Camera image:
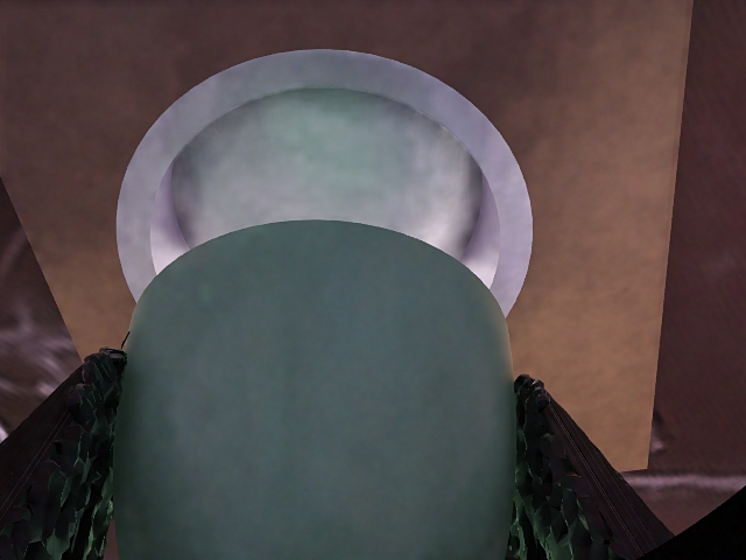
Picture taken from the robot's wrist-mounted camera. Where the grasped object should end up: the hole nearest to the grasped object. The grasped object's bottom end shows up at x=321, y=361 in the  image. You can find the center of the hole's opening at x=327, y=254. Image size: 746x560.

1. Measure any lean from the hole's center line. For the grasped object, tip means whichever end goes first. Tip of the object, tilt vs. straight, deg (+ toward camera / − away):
11°
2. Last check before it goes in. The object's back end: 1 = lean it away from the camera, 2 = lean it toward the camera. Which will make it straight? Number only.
2
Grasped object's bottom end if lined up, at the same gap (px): x=324, y=344
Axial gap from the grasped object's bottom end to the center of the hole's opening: 27.1 mm
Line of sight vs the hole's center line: 32 deg
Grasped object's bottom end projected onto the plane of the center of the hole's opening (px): x=324, y=270
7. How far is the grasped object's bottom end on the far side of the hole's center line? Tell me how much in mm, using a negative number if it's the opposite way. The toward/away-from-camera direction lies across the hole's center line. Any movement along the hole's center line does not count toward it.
3.7
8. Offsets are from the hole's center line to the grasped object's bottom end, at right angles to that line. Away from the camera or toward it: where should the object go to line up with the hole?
Toward it
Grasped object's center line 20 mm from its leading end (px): x=317, y=470
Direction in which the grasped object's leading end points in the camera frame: [-0.02, -0.70, 0.71]
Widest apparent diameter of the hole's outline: 350 px
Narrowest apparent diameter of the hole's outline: 298 px
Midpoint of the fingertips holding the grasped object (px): x=321, y=392
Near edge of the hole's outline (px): x=331, y=85
